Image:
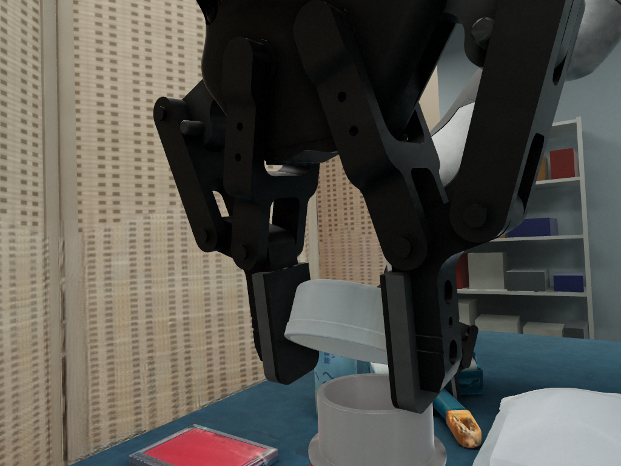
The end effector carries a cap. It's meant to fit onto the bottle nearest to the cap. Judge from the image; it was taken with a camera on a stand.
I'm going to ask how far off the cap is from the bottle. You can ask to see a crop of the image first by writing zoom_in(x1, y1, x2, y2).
zoom_in(270, 206, 530, 466)
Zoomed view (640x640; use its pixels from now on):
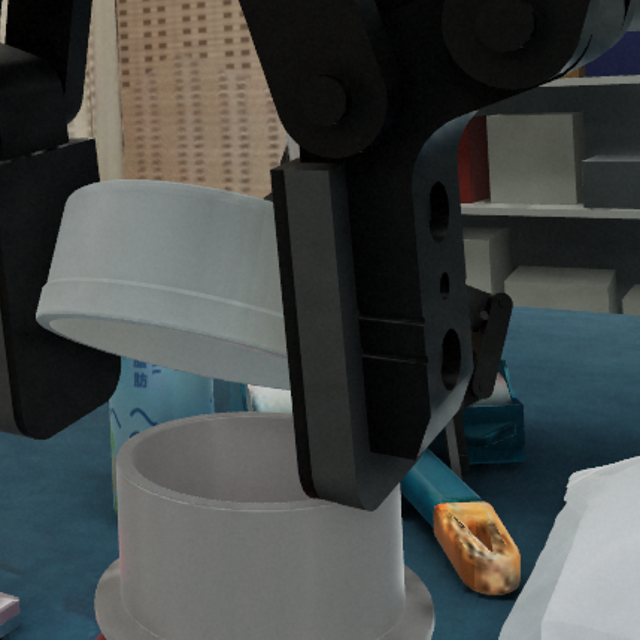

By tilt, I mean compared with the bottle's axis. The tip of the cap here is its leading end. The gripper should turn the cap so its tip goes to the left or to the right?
So the tip goes to the right.

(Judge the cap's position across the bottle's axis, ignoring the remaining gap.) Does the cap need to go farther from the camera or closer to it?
Closer to the camera, by 3.9 mm.

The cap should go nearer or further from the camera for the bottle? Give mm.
Nearer, 3.9 mm.

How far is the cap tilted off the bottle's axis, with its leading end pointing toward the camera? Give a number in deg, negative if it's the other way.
21

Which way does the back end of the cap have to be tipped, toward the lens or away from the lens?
Toward the lens
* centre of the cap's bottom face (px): (189, 356)
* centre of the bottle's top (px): (254, 453)
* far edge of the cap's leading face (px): (182, 372)
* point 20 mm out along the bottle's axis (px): (247, 287)
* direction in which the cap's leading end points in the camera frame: [-0.21, 0.91, -0.36]
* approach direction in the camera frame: [0.04, 1.00, -0.03]
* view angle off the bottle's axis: 71 degrees
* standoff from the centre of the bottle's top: 10.9 mm
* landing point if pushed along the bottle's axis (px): (193, 442)
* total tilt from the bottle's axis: 25 degrees
